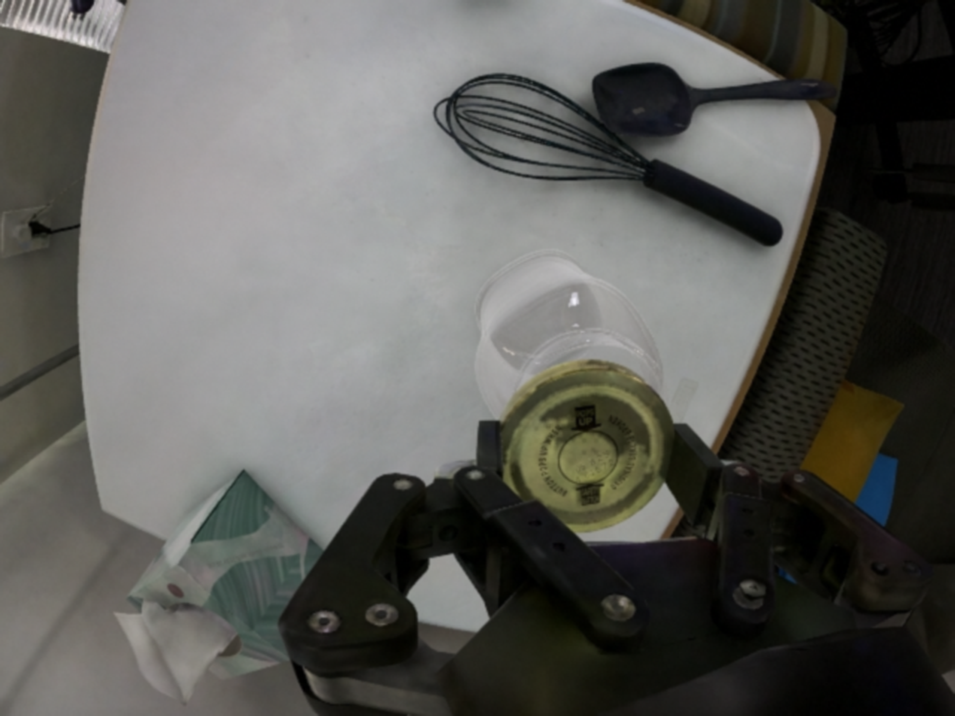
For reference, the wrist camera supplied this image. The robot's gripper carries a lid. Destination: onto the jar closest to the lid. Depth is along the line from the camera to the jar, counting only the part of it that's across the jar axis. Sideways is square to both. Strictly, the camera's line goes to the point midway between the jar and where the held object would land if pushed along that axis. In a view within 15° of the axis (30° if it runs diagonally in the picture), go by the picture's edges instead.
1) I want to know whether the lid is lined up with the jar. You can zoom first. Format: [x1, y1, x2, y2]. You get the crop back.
[410, 310, 700, 600]
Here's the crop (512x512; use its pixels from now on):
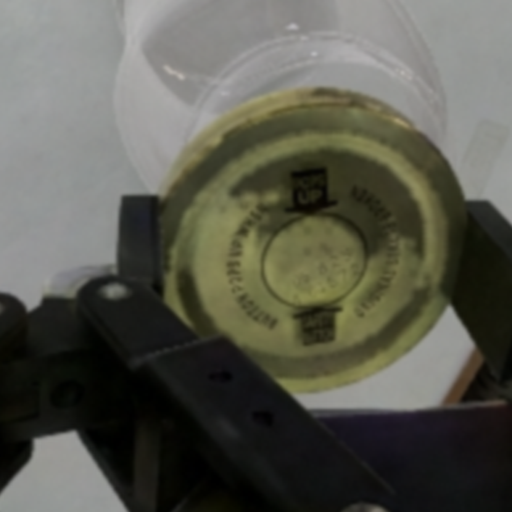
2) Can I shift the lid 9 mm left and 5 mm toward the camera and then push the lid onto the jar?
No. That move goes the wrong way. Tilt the lid's rear end 4° away from the camera, pivoting on its leading end. Move the lid 9 mm right and 5 mm toward the camera. Then guide it straight on.
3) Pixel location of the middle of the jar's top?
(326, 188)
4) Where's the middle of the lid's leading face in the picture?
(304, 238)
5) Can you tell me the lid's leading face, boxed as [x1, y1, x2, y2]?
[146, 86, 452, 368]
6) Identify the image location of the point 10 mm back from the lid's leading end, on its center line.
(313, 261)
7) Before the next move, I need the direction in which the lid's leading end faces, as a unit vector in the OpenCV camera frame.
[0.03, -0.27, 0.96]
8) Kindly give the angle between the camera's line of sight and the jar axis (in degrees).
30
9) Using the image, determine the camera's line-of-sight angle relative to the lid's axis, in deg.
29
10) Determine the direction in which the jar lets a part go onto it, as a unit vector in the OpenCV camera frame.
[0.00, -0.33, 0.94]
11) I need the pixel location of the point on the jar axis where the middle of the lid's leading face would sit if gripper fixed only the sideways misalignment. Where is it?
(333, 202)
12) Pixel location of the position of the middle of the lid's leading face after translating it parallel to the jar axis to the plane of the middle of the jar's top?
(298, 224)
